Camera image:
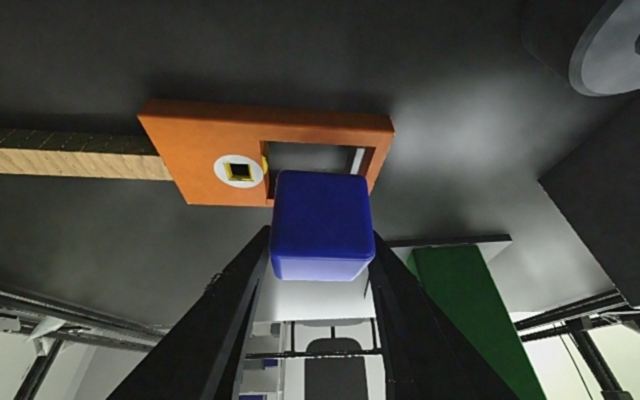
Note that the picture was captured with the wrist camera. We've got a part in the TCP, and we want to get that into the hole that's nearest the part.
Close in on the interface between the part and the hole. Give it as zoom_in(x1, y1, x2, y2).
zoom_in(180, 40, 430, 290)
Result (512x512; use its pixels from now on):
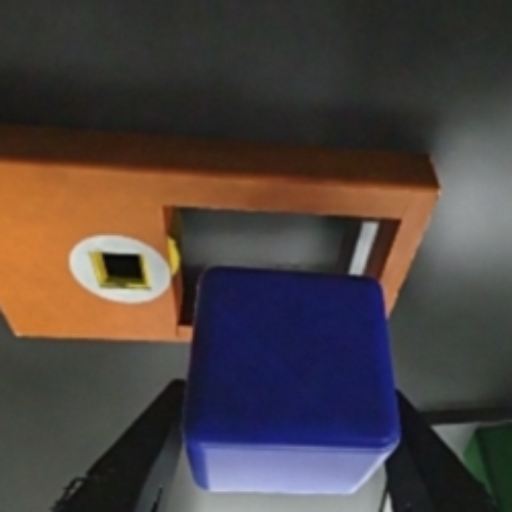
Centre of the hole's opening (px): (275, 278)
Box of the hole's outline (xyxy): [160, 205, 400, 332]
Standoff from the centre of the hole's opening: 11.4 mm
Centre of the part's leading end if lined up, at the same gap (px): (276, 312)
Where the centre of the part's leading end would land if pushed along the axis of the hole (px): (284, 278)
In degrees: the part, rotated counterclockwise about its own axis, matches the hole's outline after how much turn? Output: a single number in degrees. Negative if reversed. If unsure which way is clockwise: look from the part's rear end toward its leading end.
0
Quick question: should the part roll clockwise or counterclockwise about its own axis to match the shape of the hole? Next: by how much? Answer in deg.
0°
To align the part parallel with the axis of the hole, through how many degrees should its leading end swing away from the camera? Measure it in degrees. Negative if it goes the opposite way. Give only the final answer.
5
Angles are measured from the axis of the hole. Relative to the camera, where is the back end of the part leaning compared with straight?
Away from the camera
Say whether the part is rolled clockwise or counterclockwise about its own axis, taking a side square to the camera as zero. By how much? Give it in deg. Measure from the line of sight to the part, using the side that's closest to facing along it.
Clockwise, 6°
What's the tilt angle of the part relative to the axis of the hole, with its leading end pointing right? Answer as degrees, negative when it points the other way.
2
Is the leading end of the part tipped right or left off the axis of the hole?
Right
